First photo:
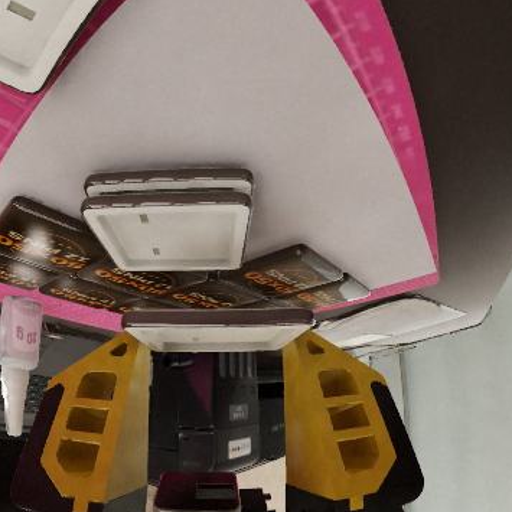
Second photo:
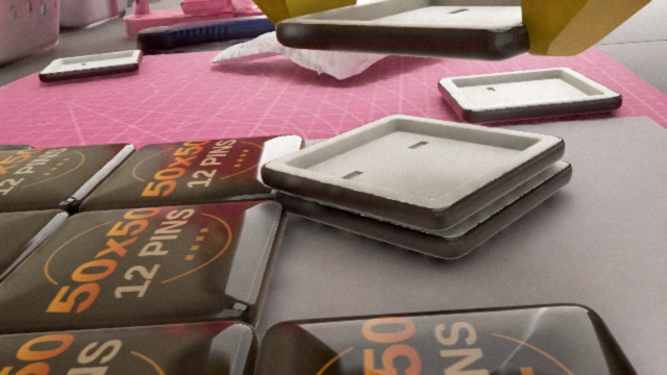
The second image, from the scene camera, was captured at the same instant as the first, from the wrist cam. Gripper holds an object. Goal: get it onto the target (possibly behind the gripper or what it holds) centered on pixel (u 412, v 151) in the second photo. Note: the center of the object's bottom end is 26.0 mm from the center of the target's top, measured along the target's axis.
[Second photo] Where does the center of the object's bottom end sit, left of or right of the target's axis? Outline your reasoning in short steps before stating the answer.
Leading end at [456, 38], target at [412, 151]
Gap along the axis ≈ 26.0 mm
Pushed straight on, it lands at [459, 166]
Its miss has a component of 46.3 px right
Scale that way ≈ 4.75 px/mm
Offset = 46.3 / 4.75 = 9.7 mm
Answer: Right
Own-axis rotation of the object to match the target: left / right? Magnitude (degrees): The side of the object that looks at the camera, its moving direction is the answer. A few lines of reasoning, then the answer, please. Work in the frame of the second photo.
Across its leading end, its midline runs from [363, 34] to [574, 43]
Matched to the target, that would run from [363, 34] to [574, 43]
So it's rolled about 0°
Answer: 0°
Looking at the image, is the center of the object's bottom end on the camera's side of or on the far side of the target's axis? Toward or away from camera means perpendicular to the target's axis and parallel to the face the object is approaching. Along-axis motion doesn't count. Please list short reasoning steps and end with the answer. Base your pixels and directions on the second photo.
The second photo: leading end at [456, 38], target at [412, 151]
The first photo: leading end at [217, 323], target at [172, 245]
Let g be the gap along the axis, d the offset away from the second photo's camera, and s the offset to the right in the second photo
s ≈ 9.8 mm
In the second photo it looks 21.0 mm out along the axis: 0.95 g + 0.31 d - 0.01 s = 21.0
In the first photo it looks 15.0 mm across the axis (right is positive): -0.69 d + 0.73 s = 15.0
Solving: g = 25.9 mm, d = -11.4 mm
Answer: Camera's side
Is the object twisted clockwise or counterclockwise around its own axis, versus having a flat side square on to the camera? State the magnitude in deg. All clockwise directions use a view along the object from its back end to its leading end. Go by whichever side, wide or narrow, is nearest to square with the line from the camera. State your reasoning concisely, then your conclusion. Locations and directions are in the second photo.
Across its leading end, its midline runs from [363, 34] to [574, 43]
Square to the camera, that would run from [334, 46] to [585, 29]
So it's rolled about 34° clockwise
Answer: 34° clockwise
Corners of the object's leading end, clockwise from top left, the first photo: [126, 304], [308, 301], [276, 333], [156, 335]
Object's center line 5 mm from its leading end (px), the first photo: [217, 338]
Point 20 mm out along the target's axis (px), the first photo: [170, 302]
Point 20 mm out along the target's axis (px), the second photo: [407, 61]
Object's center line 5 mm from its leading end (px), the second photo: [455, 11]
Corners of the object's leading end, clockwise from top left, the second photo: [282, 55], [427, 17], [629, 21], [502, 71]
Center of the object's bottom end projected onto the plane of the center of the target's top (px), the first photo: [215, 248]
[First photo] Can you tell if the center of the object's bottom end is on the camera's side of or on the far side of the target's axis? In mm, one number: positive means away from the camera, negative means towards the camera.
2.7
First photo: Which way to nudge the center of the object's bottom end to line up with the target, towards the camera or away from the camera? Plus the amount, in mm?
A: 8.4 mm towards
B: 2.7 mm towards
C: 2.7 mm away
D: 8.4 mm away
B
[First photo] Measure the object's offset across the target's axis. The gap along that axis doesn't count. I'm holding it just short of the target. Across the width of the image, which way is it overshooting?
To the right.
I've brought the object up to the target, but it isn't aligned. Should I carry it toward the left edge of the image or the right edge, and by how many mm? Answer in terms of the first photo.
The left edge, 14.8 mm
